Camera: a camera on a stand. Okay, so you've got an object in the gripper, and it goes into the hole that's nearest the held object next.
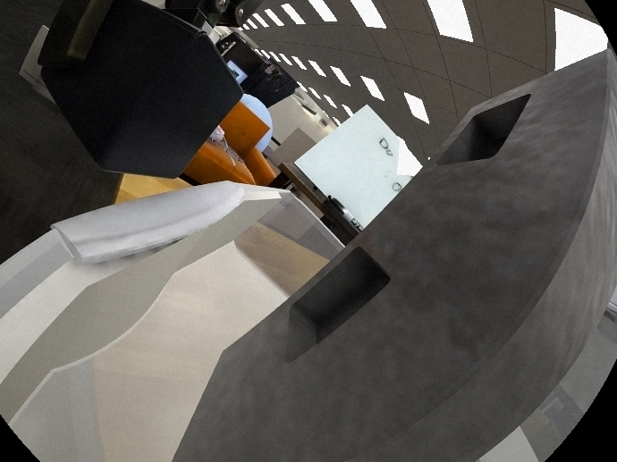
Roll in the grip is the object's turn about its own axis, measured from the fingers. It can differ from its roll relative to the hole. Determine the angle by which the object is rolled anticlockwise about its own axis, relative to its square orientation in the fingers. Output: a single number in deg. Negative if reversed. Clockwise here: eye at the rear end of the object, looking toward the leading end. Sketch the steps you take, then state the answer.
Across its leading end, its midline runs from (145, 177) to (230, 67)
Square in the fingers, that would run from (150, 177) to (227, 63)
So it's rolled about 8° anticlockwise
Answer: 8

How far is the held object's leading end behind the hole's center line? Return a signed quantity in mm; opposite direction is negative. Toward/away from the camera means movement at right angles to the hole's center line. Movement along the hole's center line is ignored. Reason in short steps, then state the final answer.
Leading end at (184, 121), hole at (329, 297)
Gap along the axis ≈ 62.4 mm
Pushed straight in, it lands at (359, 300)
Its miss has a component of 24.0 px toward the viewer
Scale that way ≈ 1.49 px/mm
Offset = 24.0 / 1.49 = 16.1 mm
Answer: -16.1

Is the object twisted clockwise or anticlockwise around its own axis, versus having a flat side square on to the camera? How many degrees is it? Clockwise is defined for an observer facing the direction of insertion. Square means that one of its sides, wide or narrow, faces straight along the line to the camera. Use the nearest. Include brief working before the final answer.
Across its leading end, its midline runs from (145, 177) to (230, 67)
Square to the camera, that would run from (141, 176) to (232, 71)
So it's rolled about 5° clockwise
Answer: clockwise, 5°

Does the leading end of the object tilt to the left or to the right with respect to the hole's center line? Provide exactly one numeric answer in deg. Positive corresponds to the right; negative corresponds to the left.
5

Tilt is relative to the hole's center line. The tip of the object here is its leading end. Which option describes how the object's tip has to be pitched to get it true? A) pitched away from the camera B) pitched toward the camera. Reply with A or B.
A

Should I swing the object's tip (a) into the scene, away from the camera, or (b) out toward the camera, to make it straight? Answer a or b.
a

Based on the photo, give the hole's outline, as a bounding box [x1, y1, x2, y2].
[285, 244, 394, 366]

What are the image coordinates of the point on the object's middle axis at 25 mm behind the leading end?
(135, 79)

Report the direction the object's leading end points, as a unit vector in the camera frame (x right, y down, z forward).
[0.76, 0.65, -0.02]

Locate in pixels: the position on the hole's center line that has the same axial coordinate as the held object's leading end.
(187, 153)

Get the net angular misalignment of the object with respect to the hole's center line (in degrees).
6°
